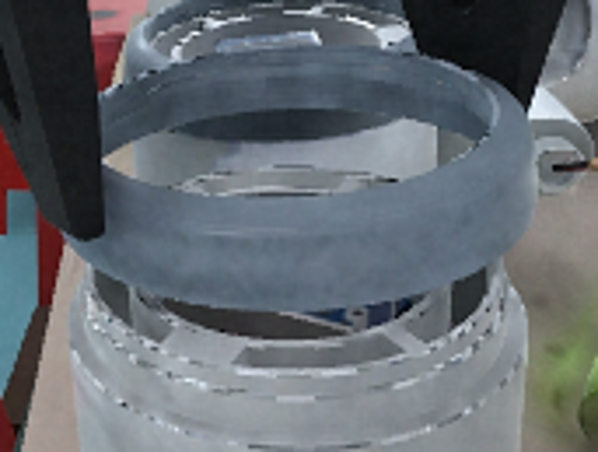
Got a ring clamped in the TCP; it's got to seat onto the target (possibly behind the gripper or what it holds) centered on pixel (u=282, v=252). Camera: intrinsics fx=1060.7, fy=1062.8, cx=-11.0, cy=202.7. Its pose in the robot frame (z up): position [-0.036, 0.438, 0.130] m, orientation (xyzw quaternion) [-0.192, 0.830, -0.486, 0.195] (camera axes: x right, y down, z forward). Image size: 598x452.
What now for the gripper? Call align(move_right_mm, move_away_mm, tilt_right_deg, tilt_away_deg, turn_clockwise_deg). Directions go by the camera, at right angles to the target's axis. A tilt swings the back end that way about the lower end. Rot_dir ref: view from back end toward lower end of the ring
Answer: align(0.0, -7.1, 1, -1, 0)
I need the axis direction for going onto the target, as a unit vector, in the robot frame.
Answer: [0.00, 0.00, -1.00]
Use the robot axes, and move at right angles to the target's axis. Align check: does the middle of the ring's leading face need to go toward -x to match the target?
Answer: Yes
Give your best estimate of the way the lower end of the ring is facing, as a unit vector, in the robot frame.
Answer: [-0.02, 0.02, -1.00]
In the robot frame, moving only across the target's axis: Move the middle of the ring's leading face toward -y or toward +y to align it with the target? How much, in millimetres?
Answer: +y, 6.7 mm
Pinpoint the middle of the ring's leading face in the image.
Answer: [282, 190]
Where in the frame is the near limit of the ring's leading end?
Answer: [283, 313]
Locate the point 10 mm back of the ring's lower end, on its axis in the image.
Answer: [279, 120]
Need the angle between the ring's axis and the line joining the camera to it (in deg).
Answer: 64°
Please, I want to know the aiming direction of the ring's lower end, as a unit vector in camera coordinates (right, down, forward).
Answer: [0.15, 0.89, 0.43]
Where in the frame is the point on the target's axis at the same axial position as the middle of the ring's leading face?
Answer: [282, 216]
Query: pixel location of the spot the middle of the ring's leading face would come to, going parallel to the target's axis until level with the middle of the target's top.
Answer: [282, 225]
